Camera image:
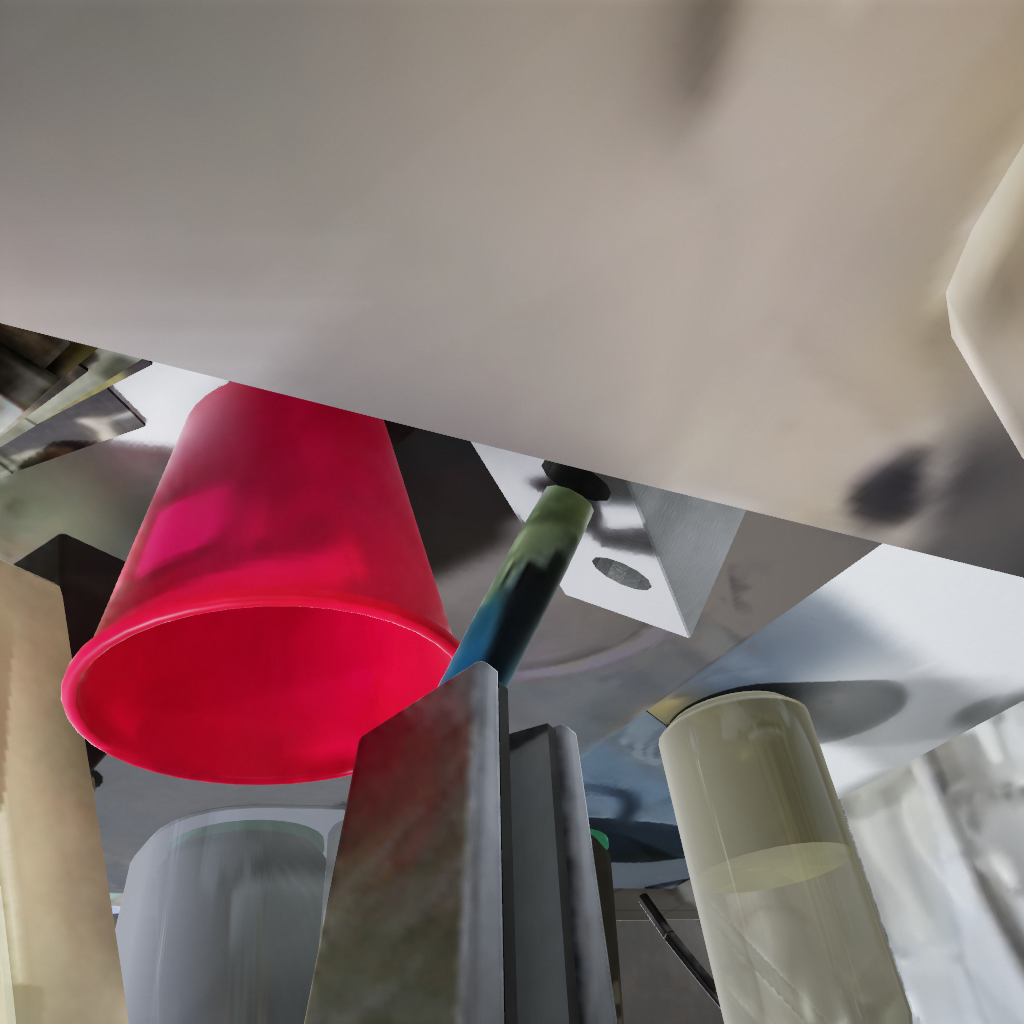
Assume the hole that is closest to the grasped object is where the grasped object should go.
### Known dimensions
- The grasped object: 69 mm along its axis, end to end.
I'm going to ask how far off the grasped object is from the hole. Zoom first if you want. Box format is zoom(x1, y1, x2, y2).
zoom(450, 360, 760, 670)
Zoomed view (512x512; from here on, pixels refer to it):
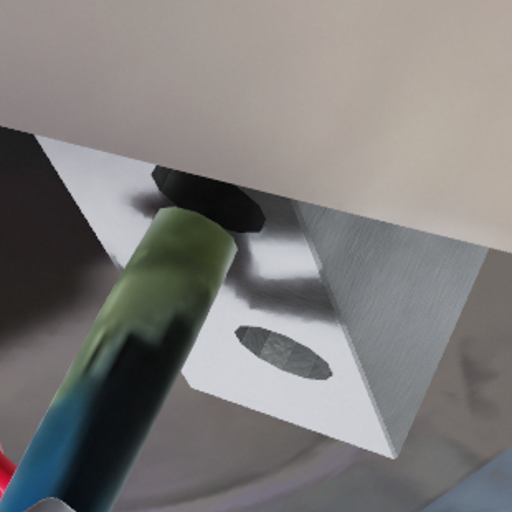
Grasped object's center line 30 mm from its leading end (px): (70, 474)
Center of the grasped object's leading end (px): (196, 232)

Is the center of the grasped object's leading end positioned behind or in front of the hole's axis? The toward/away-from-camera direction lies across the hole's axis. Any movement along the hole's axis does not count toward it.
Behind
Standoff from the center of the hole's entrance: 0.1 cm
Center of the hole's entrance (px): (208, 198)
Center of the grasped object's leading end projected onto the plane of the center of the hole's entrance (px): (202, 220)

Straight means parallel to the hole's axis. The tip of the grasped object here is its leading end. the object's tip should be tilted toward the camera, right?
yes

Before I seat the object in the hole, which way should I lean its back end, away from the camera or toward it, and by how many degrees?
Away from the camera, by 4 degrees.
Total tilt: 4 deg
